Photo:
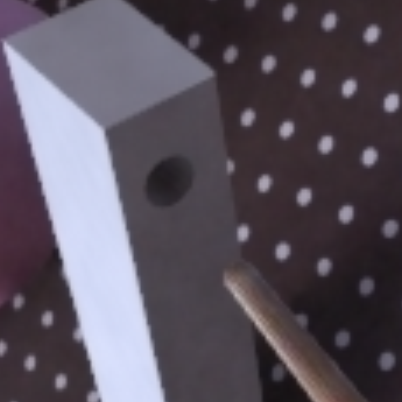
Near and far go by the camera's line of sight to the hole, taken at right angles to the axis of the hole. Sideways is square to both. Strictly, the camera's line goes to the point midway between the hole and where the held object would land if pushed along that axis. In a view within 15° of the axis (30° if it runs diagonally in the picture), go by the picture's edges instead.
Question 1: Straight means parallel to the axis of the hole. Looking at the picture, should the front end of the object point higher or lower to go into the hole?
lower

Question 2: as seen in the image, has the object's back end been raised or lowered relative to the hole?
it's been lowered.

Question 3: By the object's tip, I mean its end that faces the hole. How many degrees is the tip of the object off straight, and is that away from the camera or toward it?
6°, away from the camera

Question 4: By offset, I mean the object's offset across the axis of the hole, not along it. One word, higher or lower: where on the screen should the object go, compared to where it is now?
higher

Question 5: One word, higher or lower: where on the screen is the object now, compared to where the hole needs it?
lower
